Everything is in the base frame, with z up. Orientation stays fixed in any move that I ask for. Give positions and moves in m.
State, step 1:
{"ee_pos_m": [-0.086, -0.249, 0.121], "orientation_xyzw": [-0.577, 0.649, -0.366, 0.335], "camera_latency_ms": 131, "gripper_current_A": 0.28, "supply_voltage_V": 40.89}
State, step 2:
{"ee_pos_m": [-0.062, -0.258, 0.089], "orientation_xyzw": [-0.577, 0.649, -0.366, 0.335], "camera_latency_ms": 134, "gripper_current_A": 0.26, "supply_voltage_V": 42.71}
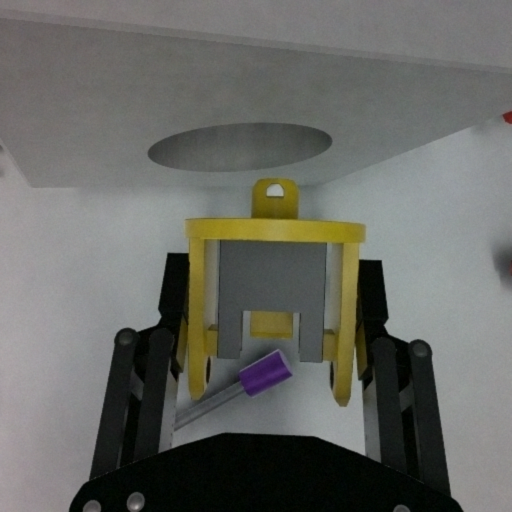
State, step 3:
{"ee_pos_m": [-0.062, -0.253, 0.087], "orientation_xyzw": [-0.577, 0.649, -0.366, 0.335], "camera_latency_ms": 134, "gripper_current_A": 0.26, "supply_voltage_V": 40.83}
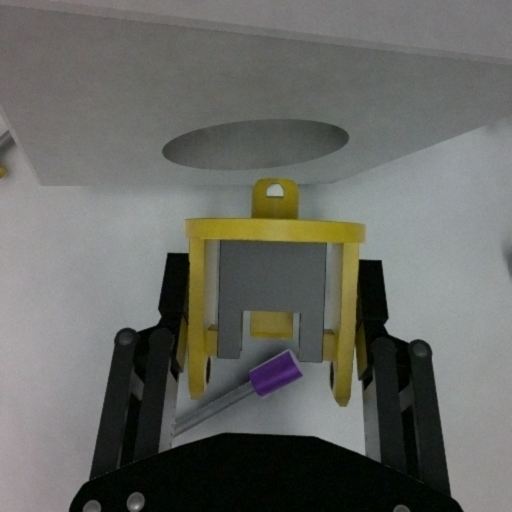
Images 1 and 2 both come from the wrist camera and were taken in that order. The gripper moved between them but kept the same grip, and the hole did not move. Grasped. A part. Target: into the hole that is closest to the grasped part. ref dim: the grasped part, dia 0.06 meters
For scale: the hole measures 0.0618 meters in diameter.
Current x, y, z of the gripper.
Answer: [-0.062, -0.253, 0.087]
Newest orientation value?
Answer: [-0.577, 0.649, -0.366, 0.335]
